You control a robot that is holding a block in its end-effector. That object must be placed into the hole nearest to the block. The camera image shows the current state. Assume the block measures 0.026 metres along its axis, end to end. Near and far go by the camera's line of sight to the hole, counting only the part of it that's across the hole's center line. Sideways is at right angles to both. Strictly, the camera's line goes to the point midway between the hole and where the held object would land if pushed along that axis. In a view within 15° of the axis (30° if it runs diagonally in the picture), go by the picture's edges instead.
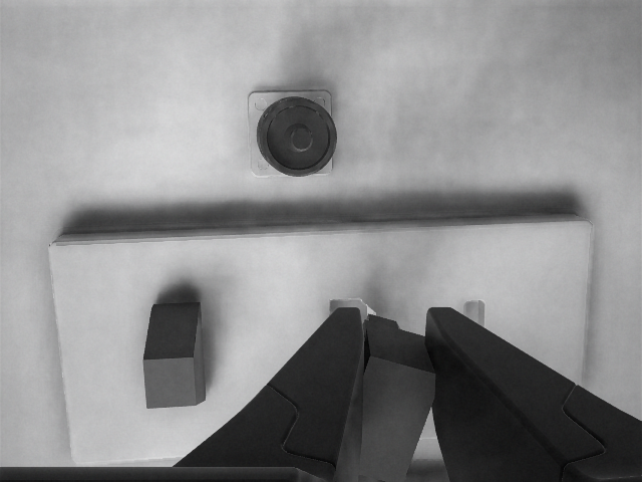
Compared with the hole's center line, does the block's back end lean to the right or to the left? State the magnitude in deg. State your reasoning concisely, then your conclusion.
Leading end at [374, 355]
20 mm back along its center line: [383, 404]
If it were straight, that would be at [396, 399]
The difference has a component of 13.7 px to the left
At about 5.79 px/mm, that's 13.7 / 5.79 = 2.4 mm
Its back end leans asin(2.4 / 20) = 7° that way, so its leading end points to the right
Final answer: left, 7 degrees

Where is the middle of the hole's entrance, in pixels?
[351, 339]

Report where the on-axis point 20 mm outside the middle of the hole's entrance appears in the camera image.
[367, 376]

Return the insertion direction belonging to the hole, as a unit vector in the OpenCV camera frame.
[-0.10, -0.20, 0.97]

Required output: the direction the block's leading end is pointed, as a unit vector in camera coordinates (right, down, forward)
[0.01, -0.24, 0.97]

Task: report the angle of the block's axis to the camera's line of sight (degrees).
25 degrees

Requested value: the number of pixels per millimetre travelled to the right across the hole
4.6

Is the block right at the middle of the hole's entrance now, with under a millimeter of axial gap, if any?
no

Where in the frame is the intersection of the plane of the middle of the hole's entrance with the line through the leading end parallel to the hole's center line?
[366, 337]
